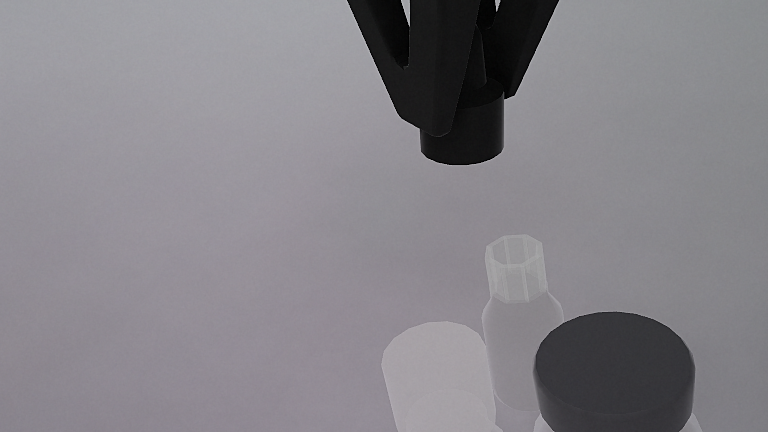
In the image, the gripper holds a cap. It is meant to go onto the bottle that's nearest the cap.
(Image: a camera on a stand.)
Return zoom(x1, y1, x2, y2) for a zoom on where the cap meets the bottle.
zoom(270, 50, 570, 350)
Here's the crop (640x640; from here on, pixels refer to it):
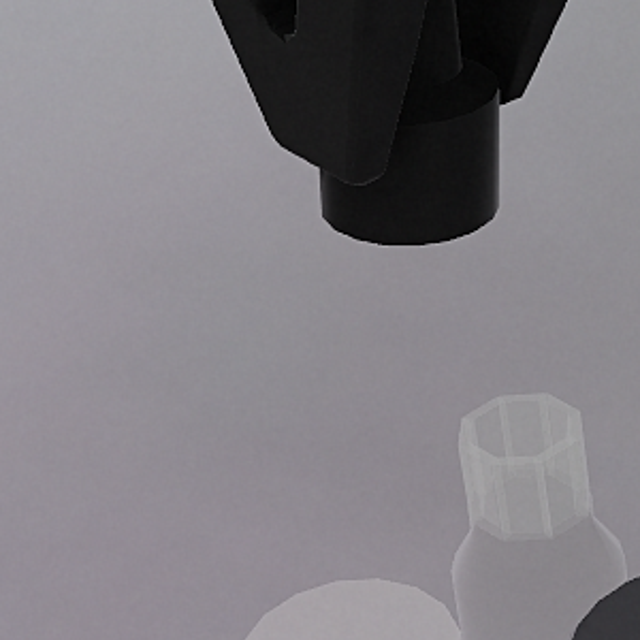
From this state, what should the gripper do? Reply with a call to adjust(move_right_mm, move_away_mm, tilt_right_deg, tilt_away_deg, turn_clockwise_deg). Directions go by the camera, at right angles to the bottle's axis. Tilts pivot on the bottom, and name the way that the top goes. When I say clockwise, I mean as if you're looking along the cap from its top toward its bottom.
adjust(8.1, -0.6, -6, 0, 0)
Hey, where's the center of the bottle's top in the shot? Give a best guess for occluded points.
(518, 428)
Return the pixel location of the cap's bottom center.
(409, 204)
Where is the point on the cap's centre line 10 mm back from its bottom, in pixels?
(406, 115)
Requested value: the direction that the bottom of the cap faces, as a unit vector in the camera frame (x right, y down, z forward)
[0.08, 0.85, 0.52]
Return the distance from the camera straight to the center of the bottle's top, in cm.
20.6 cm
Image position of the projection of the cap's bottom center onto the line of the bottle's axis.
(489, 195)
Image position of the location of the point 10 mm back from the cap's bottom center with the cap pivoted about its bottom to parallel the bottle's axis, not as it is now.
(396, 117)
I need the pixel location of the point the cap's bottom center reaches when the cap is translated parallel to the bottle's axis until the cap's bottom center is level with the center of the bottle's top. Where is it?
(445, 435)
